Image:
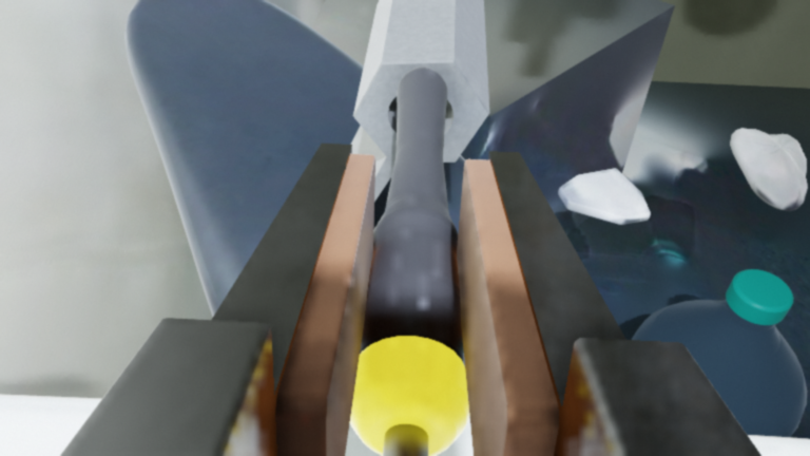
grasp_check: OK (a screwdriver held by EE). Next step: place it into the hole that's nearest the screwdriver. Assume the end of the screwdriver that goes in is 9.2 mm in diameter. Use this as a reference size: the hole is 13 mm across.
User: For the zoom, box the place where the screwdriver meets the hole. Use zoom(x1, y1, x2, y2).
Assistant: zoom(280, 0, 570, 290)
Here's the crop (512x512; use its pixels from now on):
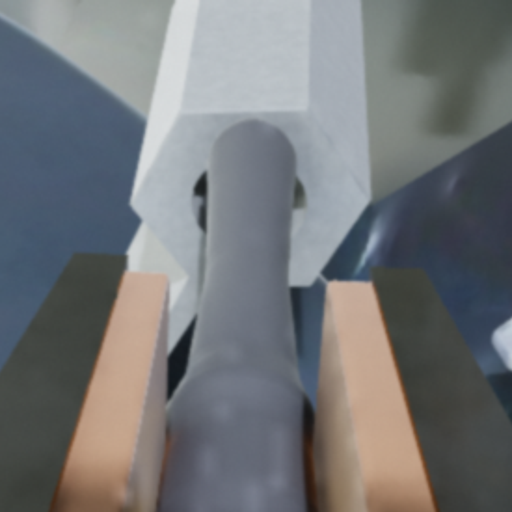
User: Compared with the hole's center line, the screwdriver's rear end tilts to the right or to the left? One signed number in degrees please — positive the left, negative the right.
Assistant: -1
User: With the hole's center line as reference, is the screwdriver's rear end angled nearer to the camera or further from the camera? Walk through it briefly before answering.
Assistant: Leading end at (253, 143)
50 mm back along its center line: (239, 450)
If it were straight, that would be at (224, 486)
The difference has a component of 35.8 px nearer to the camera
At about 9.24 px/mm, that's 35.8 / 9.24 = 3.9 mm
Its rear end leans asin(3.9 / 50) = 4° that way, so its leading end points further from the camera
=> nearer
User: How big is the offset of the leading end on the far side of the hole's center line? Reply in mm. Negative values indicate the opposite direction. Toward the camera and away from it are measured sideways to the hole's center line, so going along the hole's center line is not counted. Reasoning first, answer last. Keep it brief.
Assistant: Leading end at (253, 143), hole at (249, 204)
Gap along the axis ≈ 1.7 mm
Pushed straight in, it lands at (253, 135)
Its miss has a component of 69.3 px nearer to the camera
Scale that way ≈ 7.83 px/mm
Offset = 69.3 / 7.83 = 8.9 mm
=> -8.9
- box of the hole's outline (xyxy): [191, 154, 307, 252]
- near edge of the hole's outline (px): (253, 154)
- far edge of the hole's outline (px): (245, 252)
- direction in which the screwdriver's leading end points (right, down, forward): [0.04, -0.62, 0.78]
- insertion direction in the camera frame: [0.06, -0.68, 0.73]
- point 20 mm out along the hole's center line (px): (240, 315)
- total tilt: 5°
